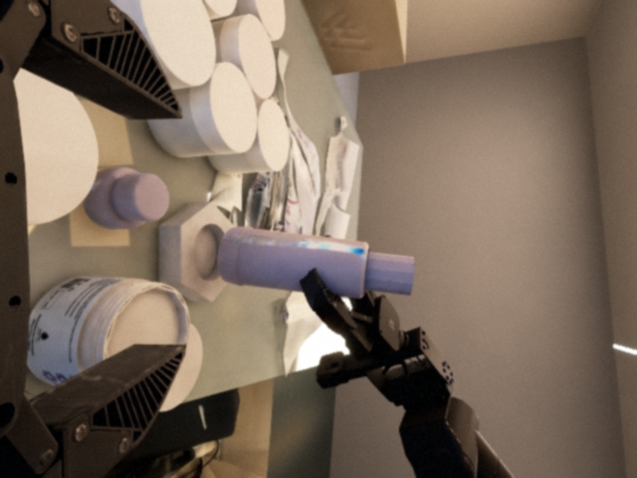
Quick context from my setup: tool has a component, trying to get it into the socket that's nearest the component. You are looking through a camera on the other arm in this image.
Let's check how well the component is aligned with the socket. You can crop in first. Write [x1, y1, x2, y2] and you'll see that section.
[100, 70, 460, 430]
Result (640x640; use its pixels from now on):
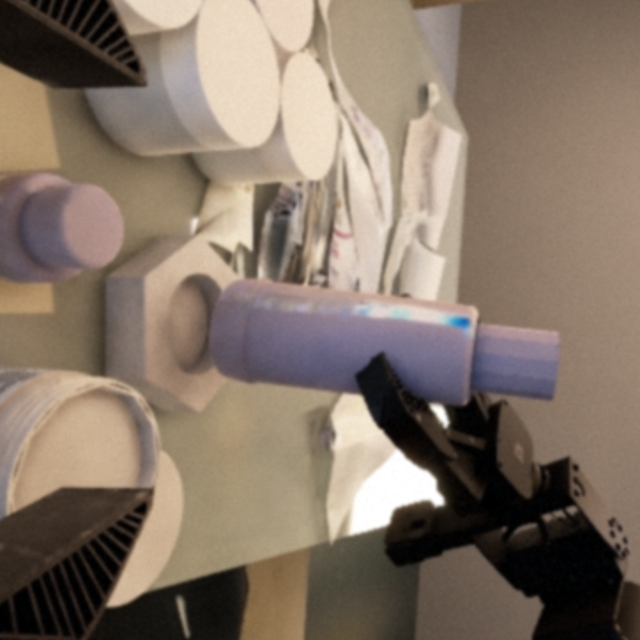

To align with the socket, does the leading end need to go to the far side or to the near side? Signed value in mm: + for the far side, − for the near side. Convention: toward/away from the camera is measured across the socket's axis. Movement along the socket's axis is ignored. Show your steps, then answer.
Leading end at (230, 327), socket at (199, 324)
Gap along the axis ≈ 28.8 mm
Pushed straight in, it lands at (197, 326)
Its miss has a component of 2.3 px to the near side
Scale that way ≈ 0.83 px/mm
Offset = 2.3 / 0.83 = 2.8 mm
So: 2.8

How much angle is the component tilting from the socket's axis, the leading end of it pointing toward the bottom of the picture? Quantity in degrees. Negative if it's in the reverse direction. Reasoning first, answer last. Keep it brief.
Leading end at (230, 327)
50 mm back along its center line: (295, 335)
If it were straight, that would be at (291, 329)
The difference has a component of 5.9 px toward the bottom of the picture
At about 1.41 px/mm, that's 5.9 / 1.41 = 4.2 mm
Its tail end leans asin(4.2 / 50) = 5° that way, so its leading end points toward the top of the picture
So: -5

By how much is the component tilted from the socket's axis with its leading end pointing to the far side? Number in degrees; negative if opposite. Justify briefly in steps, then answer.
If it were straight, the component would be seen about 56° from end-on
It's seen about 65° from end-on
Its tail end leans 65 - 56 = 9° to the far side, so its leading end points to the near side
So: -9

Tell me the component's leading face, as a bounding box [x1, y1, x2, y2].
[207, 281, 249, 374]

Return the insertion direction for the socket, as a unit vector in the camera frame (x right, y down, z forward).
[-0.94, -0.01, 0.33]

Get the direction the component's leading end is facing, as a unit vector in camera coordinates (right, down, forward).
[-0.98, -0.10, 0.19]
